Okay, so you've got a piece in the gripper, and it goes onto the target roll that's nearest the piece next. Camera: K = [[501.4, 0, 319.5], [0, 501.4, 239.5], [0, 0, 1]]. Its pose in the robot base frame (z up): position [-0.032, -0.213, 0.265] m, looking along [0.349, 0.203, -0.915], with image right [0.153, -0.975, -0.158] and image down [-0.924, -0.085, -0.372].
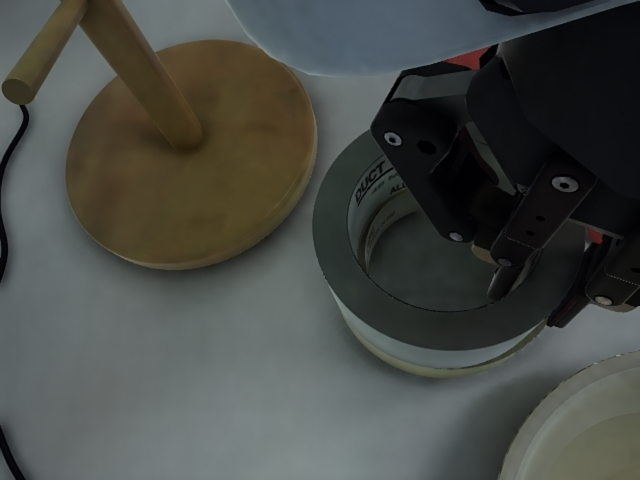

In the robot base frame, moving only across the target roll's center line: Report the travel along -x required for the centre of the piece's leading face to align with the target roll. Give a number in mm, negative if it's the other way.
-6.1
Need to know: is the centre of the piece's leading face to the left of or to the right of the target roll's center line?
Left
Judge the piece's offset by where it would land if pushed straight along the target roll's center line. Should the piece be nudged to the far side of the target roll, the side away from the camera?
Yes
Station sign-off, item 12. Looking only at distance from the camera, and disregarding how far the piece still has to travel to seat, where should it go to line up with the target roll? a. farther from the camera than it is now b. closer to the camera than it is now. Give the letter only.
a
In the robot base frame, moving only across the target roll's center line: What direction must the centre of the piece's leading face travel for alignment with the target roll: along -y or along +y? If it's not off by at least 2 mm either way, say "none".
-y
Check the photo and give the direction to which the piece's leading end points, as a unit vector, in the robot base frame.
[0.01, 0.01, -1.00]
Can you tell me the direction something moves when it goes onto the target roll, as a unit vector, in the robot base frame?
[0.00, 0.00, -1.00]
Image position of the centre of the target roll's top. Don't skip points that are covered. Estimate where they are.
(442, 250)
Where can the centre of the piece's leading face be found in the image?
(436, 257)
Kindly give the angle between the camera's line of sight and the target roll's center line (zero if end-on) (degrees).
21
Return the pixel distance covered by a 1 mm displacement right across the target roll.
2.1
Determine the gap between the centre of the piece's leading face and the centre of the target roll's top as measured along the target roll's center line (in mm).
5.8
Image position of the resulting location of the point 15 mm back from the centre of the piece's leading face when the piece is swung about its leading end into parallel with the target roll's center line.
(438, 246)
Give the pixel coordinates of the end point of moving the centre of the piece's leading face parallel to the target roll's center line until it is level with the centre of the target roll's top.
(436, 262)
